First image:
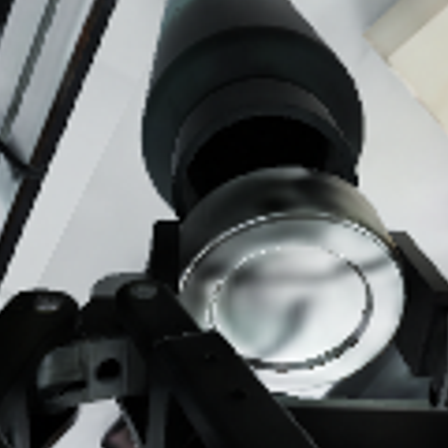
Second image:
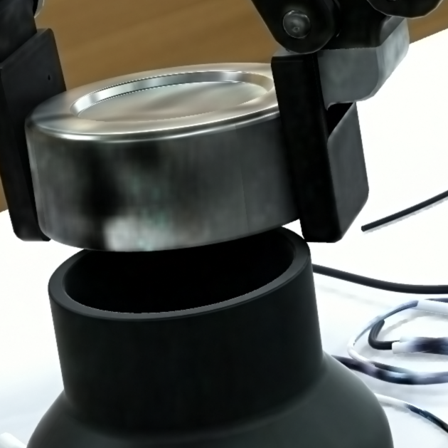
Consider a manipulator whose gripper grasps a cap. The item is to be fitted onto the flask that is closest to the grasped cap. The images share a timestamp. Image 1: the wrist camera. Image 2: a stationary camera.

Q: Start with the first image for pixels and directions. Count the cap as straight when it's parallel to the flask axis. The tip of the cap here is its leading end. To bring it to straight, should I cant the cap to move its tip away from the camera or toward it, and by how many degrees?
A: Tip away from the camera, 4°
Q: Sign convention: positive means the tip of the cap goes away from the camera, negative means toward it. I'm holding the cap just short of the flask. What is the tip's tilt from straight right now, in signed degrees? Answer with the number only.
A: -4
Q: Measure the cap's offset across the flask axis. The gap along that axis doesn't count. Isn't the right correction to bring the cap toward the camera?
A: Yes
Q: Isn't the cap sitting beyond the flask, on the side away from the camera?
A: Yes
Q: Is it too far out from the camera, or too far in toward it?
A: Too far out from the camera, 18 mm.
